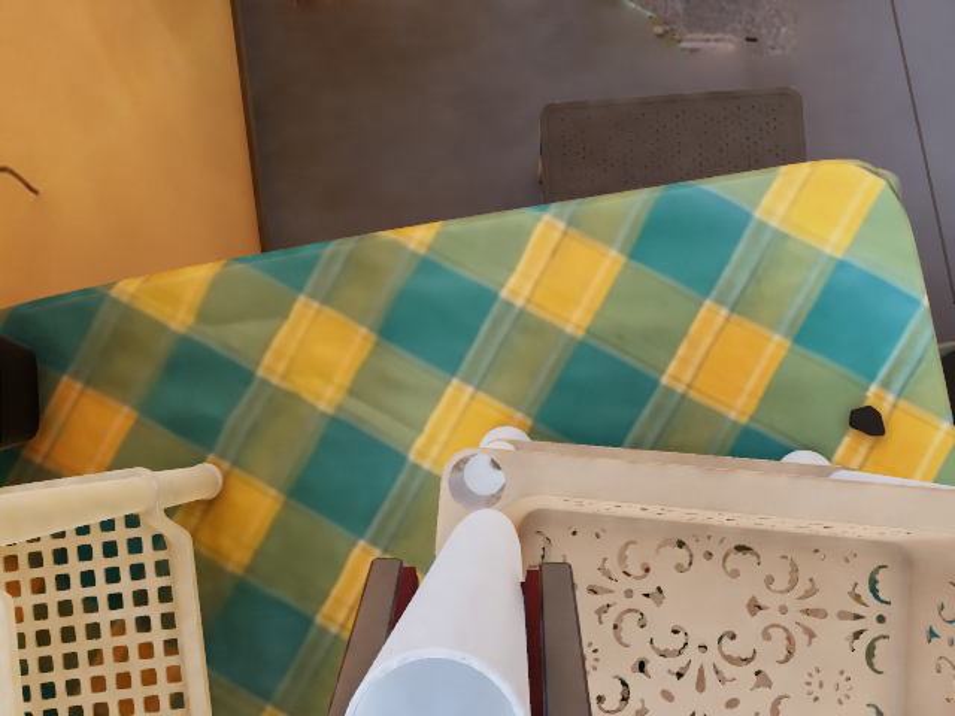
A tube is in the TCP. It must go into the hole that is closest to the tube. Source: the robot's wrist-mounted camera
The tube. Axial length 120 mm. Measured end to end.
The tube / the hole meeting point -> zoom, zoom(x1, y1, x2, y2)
zoom(390, 400, 610, 620)
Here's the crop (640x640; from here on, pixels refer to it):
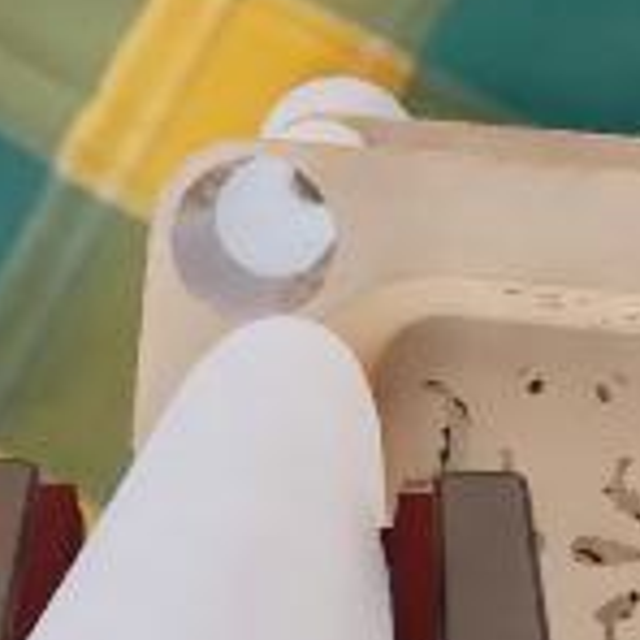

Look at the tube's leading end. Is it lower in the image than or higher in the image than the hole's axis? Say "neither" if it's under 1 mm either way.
lower

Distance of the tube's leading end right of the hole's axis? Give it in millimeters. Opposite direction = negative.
+4.4
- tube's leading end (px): (282, 403)
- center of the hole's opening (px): (252, 240)
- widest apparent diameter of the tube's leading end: 177 px
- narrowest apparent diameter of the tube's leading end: 173 px
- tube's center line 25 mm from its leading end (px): (269, 456)
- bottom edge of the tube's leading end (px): (282, 492)
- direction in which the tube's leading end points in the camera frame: [0.05, 0.08, 1.00]
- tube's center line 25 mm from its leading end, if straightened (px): (262, 456)
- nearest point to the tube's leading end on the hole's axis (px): (233, 261)
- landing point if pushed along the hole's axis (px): (296, 367)
